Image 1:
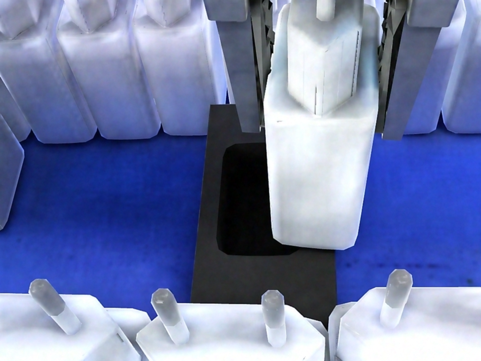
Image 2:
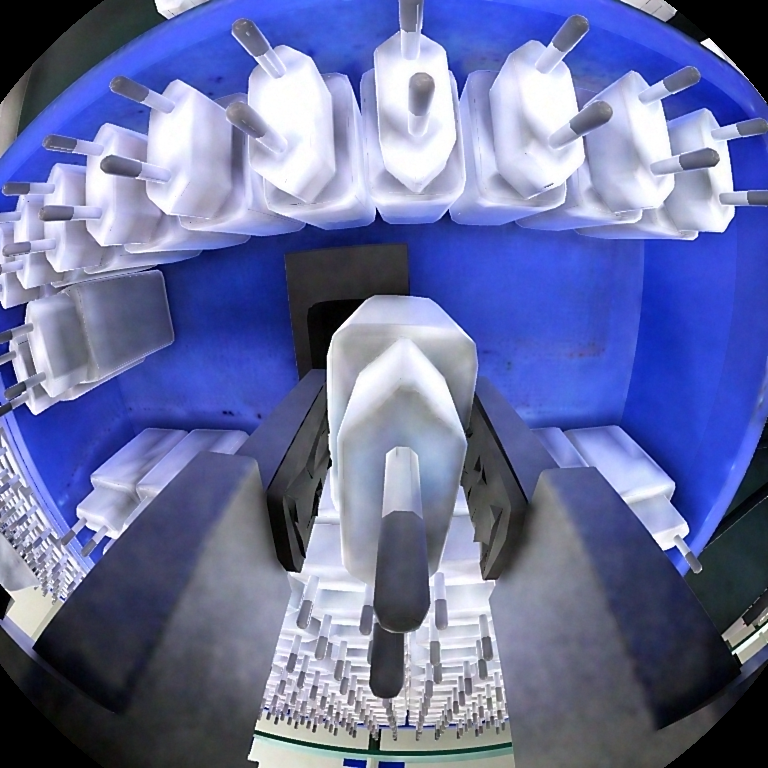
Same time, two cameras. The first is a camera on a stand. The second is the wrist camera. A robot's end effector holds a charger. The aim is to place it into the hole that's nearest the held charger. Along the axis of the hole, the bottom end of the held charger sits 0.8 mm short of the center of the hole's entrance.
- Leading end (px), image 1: (317, 191)
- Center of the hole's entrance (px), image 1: (260, 195)
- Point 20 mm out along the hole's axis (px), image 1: (255, 156)
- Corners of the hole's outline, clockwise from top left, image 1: (223, 143), (301, 141), (302, 255), (214, 255)
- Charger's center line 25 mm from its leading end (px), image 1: (320, 138)
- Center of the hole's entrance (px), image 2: (347, 359)
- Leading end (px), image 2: (398, 356)
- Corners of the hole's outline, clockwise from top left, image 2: (305, 302), (381, 297), (387, 413), (318, 414)
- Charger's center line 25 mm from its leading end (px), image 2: (398, 382)
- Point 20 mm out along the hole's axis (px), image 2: (335, 381)
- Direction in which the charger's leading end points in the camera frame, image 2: [0.04, -0.35, 0.94]
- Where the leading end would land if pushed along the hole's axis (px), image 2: (398, 355)
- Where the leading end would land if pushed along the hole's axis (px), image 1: (317, 192)
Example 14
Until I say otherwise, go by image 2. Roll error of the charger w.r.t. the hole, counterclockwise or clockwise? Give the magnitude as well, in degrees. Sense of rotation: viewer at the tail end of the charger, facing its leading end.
6 degrees clockwise
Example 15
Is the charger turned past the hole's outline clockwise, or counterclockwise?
clockwise
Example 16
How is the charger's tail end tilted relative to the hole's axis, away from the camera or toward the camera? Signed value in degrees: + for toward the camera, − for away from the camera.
1
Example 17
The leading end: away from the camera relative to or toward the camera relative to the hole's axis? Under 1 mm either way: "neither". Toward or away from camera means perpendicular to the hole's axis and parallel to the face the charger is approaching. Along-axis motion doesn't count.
Toward
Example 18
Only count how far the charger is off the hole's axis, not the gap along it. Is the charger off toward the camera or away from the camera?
toward the camera
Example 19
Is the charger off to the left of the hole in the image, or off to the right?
It's off to the right.
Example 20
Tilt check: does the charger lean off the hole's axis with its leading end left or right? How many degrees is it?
1 degree left
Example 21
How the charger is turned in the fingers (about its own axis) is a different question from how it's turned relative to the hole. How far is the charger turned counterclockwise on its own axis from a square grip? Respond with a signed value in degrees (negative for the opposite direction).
-1
